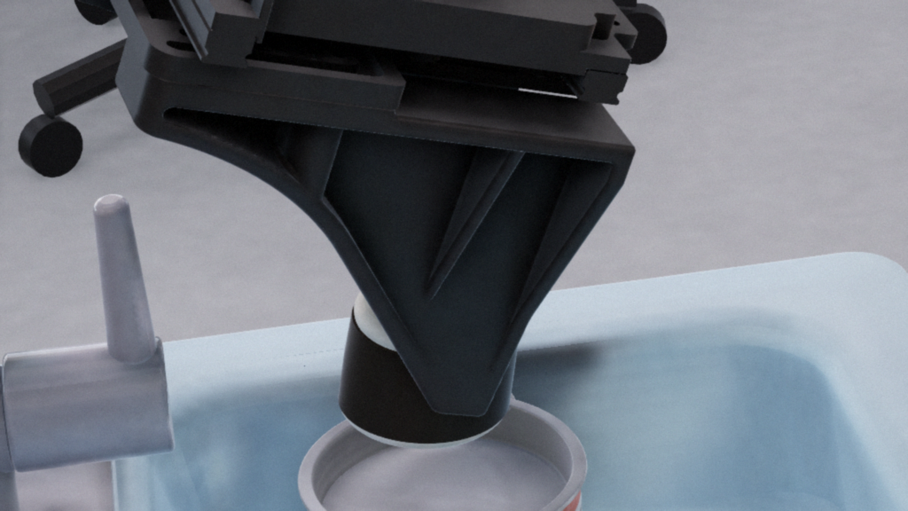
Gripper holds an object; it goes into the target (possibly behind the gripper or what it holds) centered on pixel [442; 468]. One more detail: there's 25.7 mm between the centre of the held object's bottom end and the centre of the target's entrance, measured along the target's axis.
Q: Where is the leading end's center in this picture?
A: x=421, y=417

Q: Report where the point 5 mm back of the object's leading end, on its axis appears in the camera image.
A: x=423, y=398

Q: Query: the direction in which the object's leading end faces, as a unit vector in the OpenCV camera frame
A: [-0.11, 0.85, 0.52]

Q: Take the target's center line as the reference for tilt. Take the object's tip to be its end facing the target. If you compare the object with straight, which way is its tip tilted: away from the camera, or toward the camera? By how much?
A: Away from the camera, 4 degrees

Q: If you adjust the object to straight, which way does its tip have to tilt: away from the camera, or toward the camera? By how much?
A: Toward the camera, 4 degrees

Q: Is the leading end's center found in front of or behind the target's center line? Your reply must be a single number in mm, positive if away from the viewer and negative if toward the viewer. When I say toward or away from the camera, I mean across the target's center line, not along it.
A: -19.5

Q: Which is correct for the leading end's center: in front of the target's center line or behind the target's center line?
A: in front

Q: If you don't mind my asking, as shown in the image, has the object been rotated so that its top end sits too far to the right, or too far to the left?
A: Its top end sits 10° too far to the right.

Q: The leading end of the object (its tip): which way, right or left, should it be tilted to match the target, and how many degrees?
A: Right, 10°
